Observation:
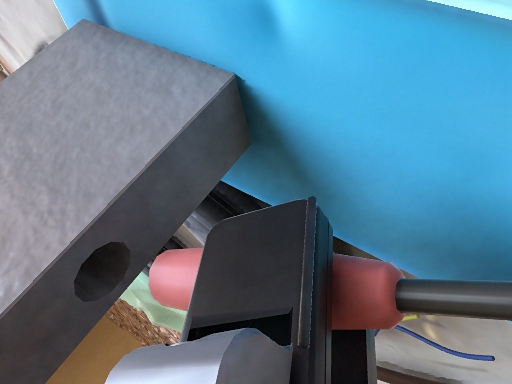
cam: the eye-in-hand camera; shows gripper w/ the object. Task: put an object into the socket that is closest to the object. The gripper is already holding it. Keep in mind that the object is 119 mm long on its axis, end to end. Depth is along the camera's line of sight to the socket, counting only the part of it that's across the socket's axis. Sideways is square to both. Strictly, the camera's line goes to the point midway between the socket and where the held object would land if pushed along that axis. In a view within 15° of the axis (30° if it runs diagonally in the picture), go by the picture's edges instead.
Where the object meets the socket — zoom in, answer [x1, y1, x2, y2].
[40, 160, 210, 330]
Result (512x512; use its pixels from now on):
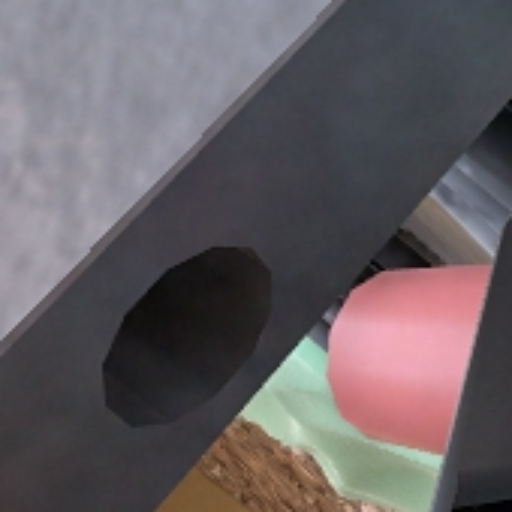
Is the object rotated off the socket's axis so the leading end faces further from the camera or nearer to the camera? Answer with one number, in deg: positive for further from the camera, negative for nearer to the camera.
22
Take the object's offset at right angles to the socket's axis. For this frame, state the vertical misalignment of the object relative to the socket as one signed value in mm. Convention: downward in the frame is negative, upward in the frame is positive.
+6 mm
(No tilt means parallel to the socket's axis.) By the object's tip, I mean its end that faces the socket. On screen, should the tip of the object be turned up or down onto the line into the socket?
up
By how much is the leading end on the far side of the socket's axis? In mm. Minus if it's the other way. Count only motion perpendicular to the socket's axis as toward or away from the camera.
0
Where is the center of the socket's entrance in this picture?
(192, 336)
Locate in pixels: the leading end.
(373, 353)
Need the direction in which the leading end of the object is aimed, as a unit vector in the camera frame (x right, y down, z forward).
[-0.81, 0.07, 0.58]
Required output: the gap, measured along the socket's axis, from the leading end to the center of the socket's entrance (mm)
13 mm
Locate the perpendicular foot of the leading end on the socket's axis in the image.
(314, 427)
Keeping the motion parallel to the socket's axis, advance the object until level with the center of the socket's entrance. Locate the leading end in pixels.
(250, 269)
